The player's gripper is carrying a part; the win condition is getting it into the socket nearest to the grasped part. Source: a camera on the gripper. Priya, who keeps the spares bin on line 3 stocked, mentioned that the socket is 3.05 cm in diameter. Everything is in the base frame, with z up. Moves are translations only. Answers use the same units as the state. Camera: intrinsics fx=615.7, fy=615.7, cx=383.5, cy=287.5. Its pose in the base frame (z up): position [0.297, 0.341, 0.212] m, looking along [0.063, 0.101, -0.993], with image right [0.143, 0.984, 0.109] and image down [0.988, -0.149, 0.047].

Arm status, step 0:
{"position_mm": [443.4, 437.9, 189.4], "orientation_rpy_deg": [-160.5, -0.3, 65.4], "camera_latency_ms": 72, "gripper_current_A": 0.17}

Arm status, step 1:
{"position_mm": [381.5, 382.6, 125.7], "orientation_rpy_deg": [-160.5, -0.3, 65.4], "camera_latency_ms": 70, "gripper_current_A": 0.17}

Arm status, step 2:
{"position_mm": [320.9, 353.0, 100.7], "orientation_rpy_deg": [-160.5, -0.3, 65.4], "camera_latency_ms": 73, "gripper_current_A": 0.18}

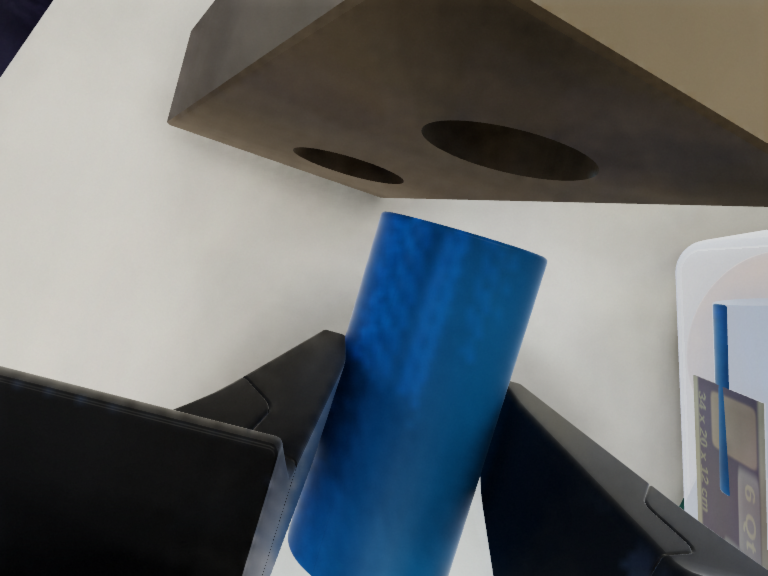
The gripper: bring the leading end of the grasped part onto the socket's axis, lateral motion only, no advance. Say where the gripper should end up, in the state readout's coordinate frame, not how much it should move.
[322.3, 356.1, 101.5]
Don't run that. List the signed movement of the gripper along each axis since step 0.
[-122.5, -84.9, -88.7]
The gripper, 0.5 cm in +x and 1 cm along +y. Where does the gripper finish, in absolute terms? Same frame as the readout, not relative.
[325.9, 363.0, 100.7]
